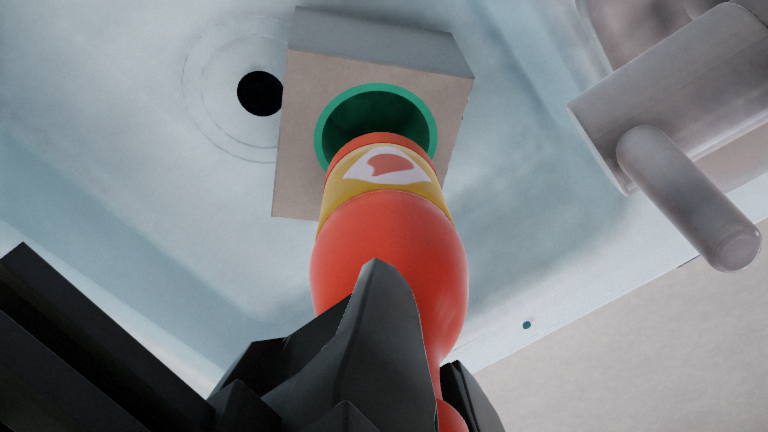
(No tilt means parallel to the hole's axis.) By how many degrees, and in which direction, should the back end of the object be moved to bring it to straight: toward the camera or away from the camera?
12°, away from the camera
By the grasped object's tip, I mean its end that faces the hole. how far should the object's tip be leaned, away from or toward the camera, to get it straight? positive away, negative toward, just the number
-12°
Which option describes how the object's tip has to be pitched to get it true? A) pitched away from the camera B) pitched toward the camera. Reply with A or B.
B
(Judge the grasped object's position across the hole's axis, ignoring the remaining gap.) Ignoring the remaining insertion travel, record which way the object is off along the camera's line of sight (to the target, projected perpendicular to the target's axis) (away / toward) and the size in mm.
Away, 6.5 mm
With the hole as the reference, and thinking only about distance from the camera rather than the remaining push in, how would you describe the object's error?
Further from the camera than the target
